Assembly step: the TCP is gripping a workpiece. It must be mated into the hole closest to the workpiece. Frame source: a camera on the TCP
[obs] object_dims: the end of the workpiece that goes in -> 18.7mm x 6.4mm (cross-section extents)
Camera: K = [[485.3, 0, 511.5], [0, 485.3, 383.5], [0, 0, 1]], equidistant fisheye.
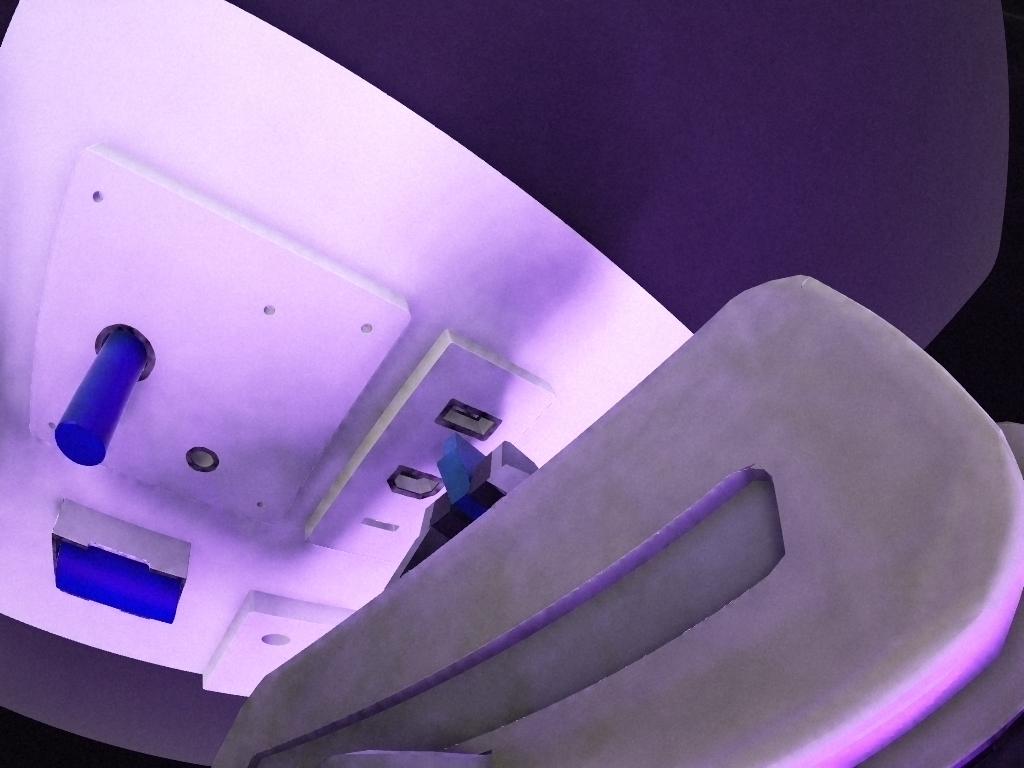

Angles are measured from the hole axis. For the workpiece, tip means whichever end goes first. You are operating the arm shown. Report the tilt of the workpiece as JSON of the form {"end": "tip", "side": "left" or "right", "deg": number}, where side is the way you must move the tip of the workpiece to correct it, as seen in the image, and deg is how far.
{"end": "tip", "side": "left", "deg": 7}
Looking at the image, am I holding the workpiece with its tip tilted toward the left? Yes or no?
No
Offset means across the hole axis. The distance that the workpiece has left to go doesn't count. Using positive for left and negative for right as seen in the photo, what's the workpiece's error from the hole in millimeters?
+4.0 mm
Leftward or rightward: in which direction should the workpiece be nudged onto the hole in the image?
Rightward
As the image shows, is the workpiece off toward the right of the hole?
No
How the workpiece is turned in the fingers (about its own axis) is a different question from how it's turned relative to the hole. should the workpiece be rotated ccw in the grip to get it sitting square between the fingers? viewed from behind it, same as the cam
yes
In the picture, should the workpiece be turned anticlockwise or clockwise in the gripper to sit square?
anticlockwise
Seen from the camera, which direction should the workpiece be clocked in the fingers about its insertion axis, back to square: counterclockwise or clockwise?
counterclockwise
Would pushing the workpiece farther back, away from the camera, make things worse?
Yes
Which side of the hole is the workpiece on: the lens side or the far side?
the far side
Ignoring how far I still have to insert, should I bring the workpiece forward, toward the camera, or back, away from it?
I should bring it forward.
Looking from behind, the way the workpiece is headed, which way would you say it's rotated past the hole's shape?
Clockwise.
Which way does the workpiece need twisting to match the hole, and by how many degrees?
Counterclockwise, 11°
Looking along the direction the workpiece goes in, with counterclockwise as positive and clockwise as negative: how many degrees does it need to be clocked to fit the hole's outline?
11°
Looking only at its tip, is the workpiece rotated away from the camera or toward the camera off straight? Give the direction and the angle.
Away from the camera, 11°
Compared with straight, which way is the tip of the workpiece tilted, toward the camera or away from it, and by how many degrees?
Away from the camera, 11°
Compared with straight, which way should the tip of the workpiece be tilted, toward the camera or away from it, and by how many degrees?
Toward the camera, 11°
